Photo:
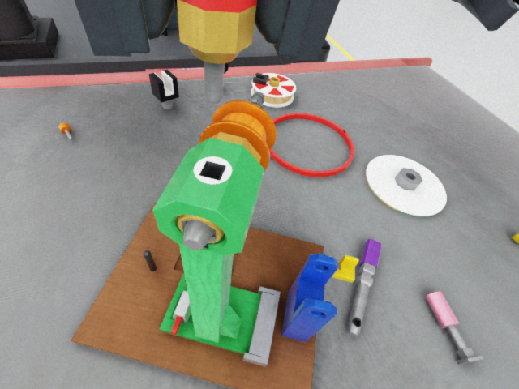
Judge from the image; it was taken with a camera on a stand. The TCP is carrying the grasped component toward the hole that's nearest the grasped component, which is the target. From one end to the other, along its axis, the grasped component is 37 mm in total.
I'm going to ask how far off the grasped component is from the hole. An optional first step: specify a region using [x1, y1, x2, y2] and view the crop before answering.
[50, 0, 330, 280]
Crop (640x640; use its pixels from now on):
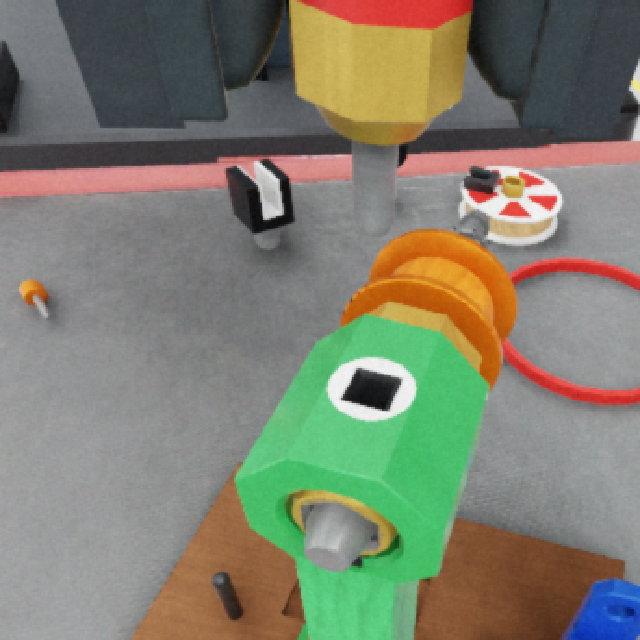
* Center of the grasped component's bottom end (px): [373, 230]
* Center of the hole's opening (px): [372, 387]
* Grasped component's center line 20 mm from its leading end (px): [376, 50]
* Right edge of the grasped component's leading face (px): [392, 231]
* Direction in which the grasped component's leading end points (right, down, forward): [-0.15, 0.60, 0.79]
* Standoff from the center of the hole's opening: 2.50 cm
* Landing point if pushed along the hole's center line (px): [375, 374]
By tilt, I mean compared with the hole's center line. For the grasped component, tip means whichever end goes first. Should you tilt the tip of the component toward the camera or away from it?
toward
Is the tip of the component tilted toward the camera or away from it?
away
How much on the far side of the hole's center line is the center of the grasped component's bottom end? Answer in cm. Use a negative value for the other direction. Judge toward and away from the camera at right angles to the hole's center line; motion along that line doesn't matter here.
0.27
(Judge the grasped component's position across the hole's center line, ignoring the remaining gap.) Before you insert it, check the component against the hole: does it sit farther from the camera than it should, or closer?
Farther
